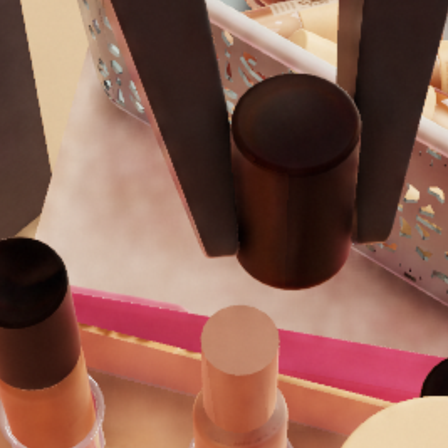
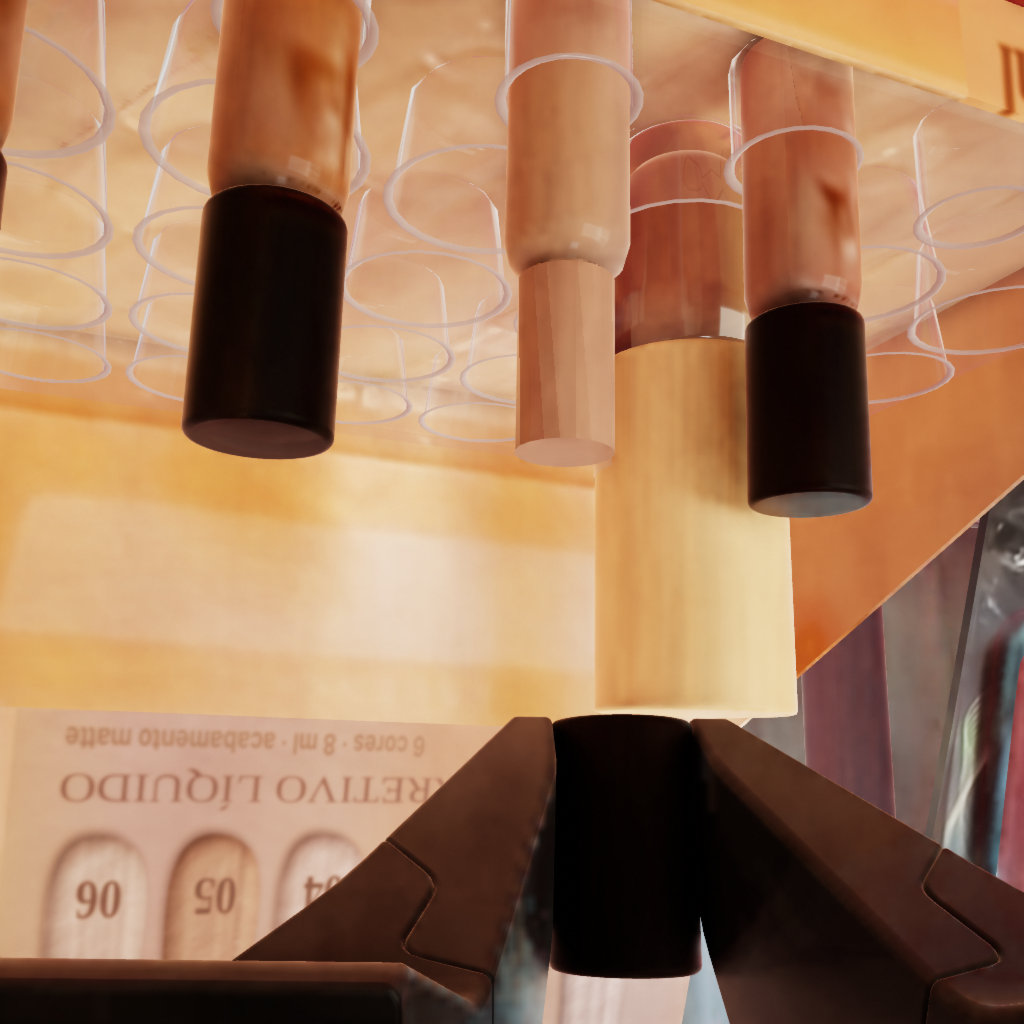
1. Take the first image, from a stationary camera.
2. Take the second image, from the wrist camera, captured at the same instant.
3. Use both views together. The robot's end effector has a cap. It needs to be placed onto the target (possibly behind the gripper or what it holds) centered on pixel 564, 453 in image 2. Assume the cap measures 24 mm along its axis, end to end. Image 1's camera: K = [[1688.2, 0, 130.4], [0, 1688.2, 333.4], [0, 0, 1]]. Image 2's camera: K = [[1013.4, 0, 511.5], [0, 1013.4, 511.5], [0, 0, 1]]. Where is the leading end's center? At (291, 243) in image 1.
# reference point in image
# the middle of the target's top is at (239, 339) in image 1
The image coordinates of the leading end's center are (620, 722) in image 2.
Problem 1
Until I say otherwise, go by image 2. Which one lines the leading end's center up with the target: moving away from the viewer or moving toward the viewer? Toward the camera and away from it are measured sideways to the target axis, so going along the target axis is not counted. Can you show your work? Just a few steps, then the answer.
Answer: Image 2: leading end at (620, 722), target at (564, 453)
Image 1: leading end at (291, 243), target at (239, 339)
Let g be the gap along the axis, d the offset away from image 2's camera, and s the offset to the right in image 2
s ≈ 6.1 mm
In image 2 it looks 28.0 mm out along the axis: 0.96 g + 0.29 d - 0.01 s = 28.0
In image 1 it looks 12.1 mm out along the axis: 0.44 g - 0.88 d + 0.17 s = 12.1
Solving: g = 28.7 mm, d = 1.8 mm
Final answer: Toward
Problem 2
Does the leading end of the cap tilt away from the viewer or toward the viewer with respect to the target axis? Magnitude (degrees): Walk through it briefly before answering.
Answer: If it were straight, the cap would be seen about 88° from end-on
It's seen about 83° from end-on
Its back end leans 88 - 83 = 5° toward the viewer, so its leading end points away from the viewer
Final answer: Away, 5°
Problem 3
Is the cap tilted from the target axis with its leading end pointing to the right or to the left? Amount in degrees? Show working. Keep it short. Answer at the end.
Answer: Leading end at (620, 722)
20 mm back along its center line: (625, 929)
If it were straight, that would be at (621, 927)
The difference has a component of 3.0 px to the right
At about 10.18 px/mm, that's 3.0 / 10.18 = 0.3 mm
Its back end leans asin(0.3 / 20) = 1° that way, so its leading end points to the left
Final answer: Left, 1°
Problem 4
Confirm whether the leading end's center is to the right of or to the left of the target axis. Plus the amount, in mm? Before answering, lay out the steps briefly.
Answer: Leading end at (620, 722), target at (564, 453)
Gap along the axis ≈ 28.8 mm
Pushed straight on, it lands at (619, 457)
Its miss has a component of 55.1 px to the right
Scale that way ≈ 9.09 px/mm
Offset = 55.1 / 9.09 = 6.1 mm
Final answer: Right, 6.1 mm
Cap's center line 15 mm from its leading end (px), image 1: (295, 170)
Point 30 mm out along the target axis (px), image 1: (241, 233)
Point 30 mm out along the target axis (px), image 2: (561, 732)
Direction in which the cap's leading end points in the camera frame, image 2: [0.01, -0.95, 0.32]
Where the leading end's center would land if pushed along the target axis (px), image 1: (285, 344)
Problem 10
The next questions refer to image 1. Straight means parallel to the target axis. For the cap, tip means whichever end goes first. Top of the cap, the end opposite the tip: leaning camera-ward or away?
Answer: Away
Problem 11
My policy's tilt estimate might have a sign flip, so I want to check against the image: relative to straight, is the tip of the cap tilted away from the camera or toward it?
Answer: The tip is tilted toward the camera.
